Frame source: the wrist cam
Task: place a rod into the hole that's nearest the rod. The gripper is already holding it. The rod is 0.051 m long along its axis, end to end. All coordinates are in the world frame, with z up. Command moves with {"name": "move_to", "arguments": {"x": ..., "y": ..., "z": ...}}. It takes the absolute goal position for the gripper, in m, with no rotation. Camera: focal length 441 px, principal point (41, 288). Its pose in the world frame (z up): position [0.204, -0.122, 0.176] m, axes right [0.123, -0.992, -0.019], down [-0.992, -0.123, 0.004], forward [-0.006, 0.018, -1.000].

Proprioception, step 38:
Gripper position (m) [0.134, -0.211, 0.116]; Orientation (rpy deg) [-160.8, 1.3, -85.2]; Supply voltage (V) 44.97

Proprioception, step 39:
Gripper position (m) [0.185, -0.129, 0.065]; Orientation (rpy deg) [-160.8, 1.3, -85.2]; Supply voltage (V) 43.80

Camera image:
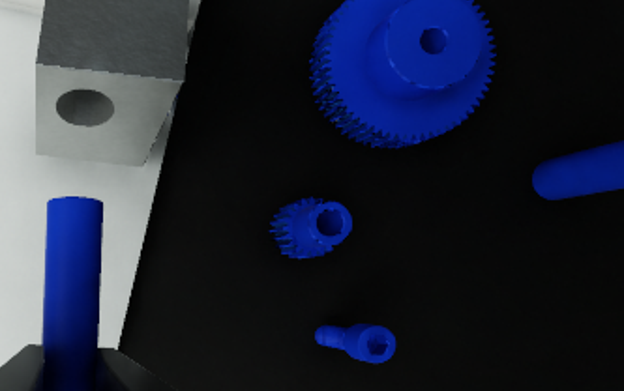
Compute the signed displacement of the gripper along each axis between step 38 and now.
[0.051, 0.082, -0.051]
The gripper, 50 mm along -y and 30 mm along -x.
{"name": "move_to", "arguments": {"x": 0.155, "y": -0.179, "z": 0.065}}
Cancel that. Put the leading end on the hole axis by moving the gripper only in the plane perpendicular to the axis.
{"name": "move_to", "arguments": {"x": 0.183, "y": -0.129, "z": 0.055}}
